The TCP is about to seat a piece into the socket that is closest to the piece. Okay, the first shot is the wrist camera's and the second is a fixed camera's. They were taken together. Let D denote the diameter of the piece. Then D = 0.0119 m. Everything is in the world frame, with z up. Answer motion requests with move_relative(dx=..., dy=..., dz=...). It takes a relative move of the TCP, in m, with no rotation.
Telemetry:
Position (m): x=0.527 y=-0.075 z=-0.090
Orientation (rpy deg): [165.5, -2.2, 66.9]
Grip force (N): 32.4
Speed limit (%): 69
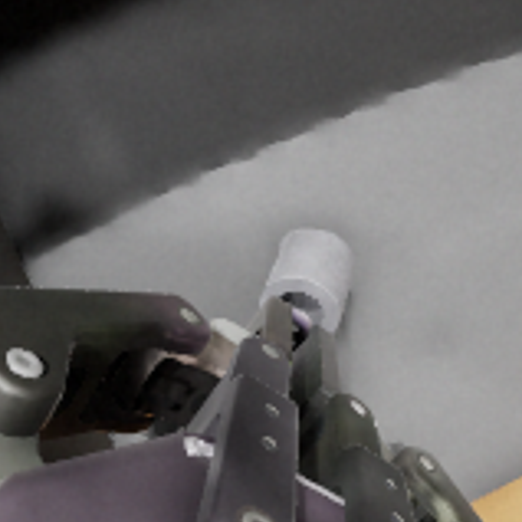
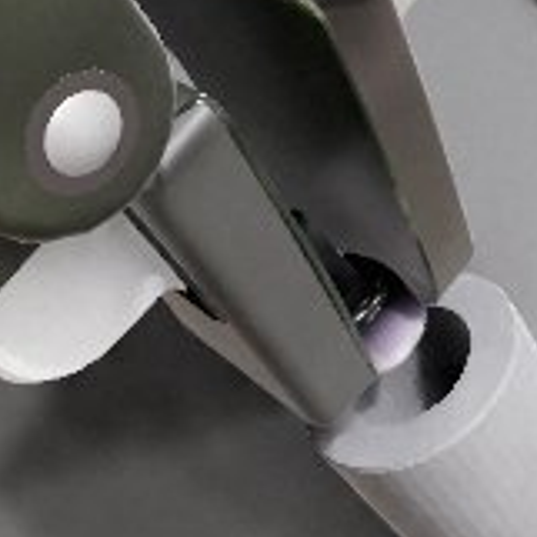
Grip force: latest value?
32.4 N
